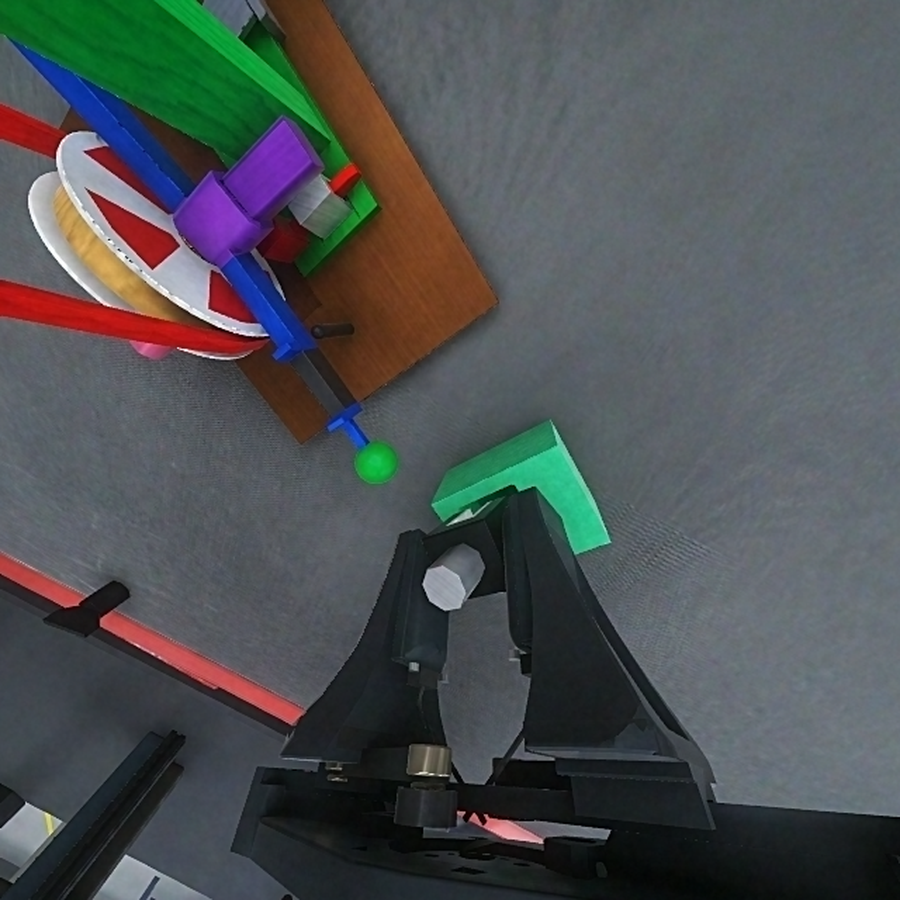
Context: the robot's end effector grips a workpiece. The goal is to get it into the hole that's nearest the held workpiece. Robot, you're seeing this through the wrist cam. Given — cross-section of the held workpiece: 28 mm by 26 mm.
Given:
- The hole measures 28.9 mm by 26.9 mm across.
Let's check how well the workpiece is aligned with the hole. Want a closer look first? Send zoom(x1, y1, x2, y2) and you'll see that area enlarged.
zoom(360, 430, 620, 690)
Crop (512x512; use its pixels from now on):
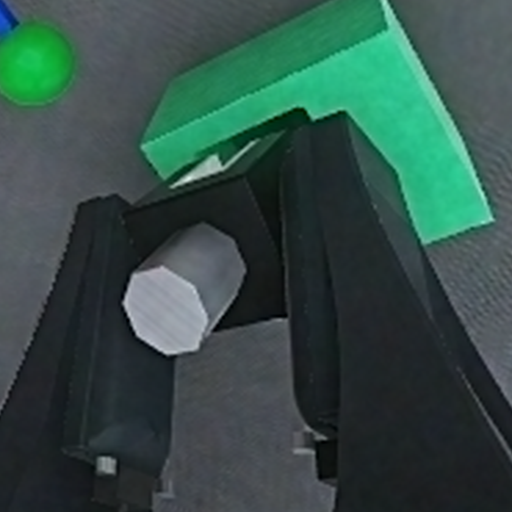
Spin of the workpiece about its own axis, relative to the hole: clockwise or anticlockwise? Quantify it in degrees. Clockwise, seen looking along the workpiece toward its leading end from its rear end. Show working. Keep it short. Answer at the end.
Across its leading end, its midline runs from [235, 146] to [283, 256]
Matched to the hole, that would run from [233, 146] to [286, 256]
So it's rolled about 2° clockwise
=> 2° clockwise
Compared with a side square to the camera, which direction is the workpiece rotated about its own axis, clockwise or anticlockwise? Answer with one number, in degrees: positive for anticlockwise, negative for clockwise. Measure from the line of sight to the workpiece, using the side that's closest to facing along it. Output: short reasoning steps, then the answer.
Across its leading end, its midline runs from [235, 146] to [283, 256]
Square to the camera, that would run from [215, 160] to [306, 243]
So it's rolled about 28° clockwise
=> -28
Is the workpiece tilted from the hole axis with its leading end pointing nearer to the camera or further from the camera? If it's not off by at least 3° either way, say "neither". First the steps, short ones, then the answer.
Leading end at [259, 201]
30 mm back along its center line: [206, 262]
If it were straight, that would be at [246, 299]
The difference has a component of 23.4 px nearer to the camera
At about 4.49 px/mm, that's 23.4 / 4.49 = 5.2 mm
Its rear end leans asin(5.2 / 30) = 10° that way, so its leading end points further from the camera
=> further
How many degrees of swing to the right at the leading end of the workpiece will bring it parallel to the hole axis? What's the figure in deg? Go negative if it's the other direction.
-15
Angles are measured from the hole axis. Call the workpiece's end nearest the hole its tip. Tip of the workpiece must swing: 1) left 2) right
1
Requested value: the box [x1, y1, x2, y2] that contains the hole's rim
[191, 104, 360, 242]
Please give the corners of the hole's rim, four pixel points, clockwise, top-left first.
[191, 154], [302, 104], [360, 199], [249, 242]
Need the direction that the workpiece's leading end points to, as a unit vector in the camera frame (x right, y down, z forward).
[0.43, -0.15, 0.89]
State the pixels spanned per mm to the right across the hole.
4.4
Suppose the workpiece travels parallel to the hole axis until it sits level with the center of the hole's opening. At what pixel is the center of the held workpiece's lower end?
[263, 177]
